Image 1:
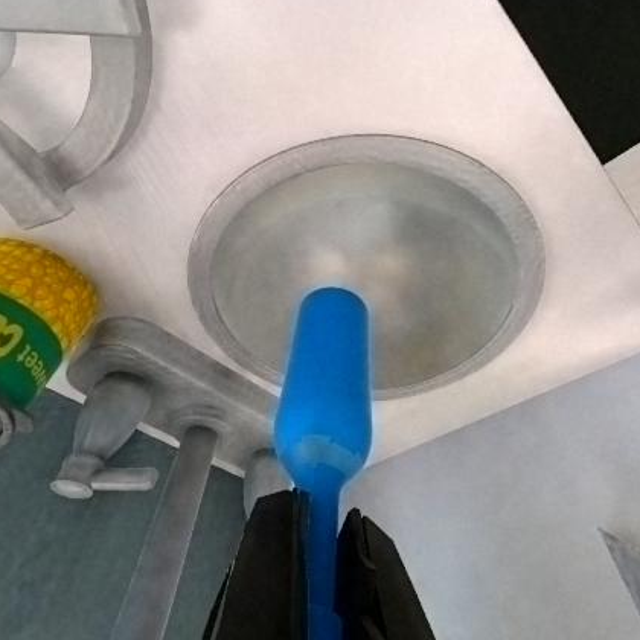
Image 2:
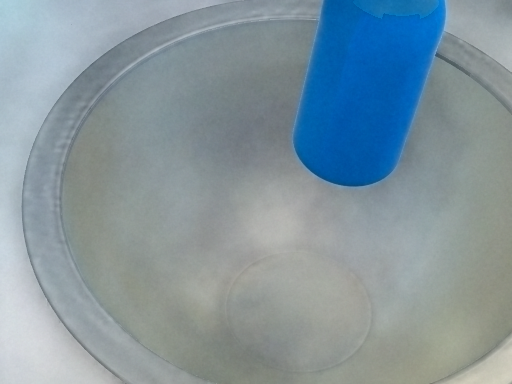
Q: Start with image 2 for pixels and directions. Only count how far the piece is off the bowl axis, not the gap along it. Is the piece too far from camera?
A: Yes
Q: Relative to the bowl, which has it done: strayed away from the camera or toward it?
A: away
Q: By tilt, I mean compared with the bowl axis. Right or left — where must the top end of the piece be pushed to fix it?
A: It must be pushed to the left.
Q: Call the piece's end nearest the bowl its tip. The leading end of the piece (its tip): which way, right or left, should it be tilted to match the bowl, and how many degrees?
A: Right, 5°
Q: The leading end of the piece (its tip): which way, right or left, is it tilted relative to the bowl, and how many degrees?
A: Left, 5°
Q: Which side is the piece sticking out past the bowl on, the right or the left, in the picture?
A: right
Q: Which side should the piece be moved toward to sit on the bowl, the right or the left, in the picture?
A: left
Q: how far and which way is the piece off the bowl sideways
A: 8.6 mm right
